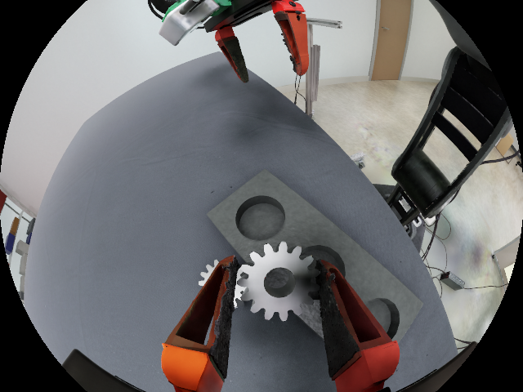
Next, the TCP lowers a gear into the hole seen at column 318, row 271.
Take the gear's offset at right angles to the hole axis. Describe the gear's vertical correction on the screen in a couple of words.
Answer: Move it up
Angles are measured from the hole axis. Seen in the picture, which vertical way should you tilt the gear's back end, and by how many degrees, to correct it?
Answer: Up, 14°
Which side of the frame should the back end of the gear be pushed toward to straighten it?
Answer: Left
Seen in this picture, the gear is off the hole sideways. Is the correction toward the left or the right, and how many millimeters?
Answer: Toward the right, 31.6 mm
